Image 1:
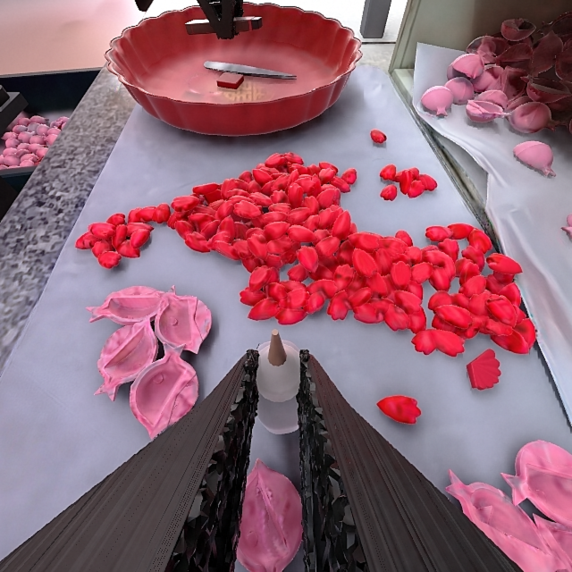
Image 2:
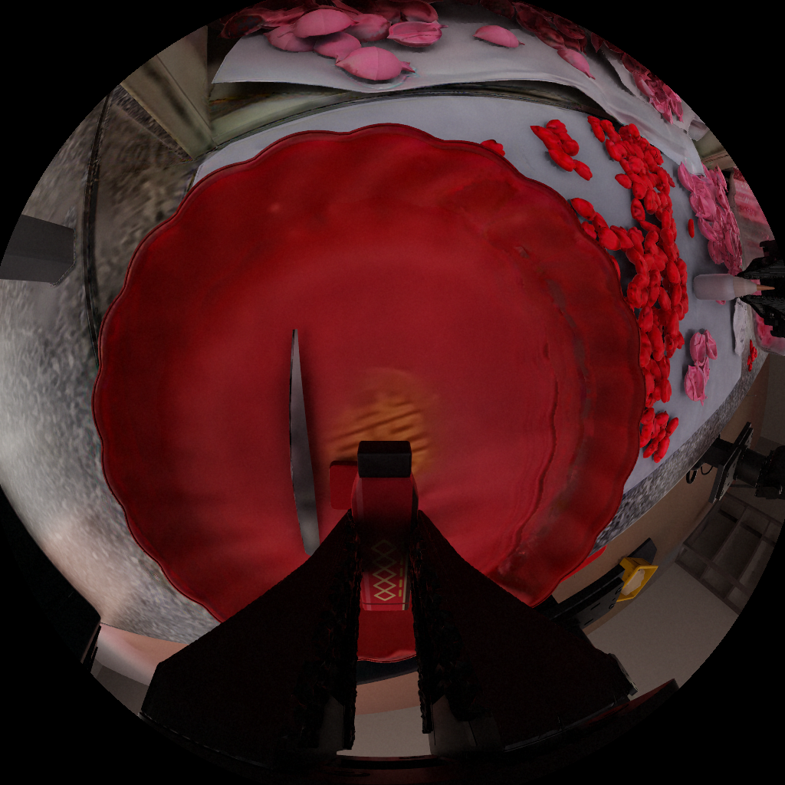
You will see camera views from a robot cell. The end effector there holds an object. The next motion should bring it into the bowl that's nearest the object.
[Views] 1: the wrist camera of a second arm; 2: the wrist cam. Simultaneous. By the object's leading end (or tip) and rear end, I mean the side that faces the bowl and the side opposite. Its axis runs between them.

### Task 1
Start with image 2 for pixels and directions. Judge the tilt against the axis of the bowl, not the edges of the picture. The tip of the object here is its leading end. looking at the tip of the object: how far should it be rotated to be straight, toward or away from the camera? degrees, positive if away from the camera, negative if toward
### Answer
+5.6°
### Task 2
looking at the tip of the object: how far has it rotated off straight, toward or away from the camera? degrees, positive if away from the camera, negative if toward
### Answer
-5.6°
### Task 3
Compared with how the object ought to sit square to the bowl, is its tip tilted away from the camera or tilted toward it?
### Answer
Toward it
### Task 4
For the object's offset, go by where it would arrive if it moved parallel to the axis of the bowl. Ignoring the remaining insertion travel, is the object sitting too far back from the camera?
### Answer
Yes.
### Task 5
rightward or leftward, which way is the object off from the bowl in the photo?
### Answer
leftward
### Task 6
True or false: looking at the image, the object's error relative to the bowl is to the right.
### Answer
False
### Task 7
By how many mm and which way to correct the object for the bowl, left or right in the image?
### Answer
5.0 mm right
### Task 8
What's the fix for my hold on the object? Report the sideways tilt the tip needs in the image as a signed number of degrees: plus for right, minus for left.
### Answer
-6.4°
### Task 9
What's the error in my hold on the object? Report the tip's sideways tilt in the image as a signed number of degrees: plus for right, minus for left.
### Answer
6.4°
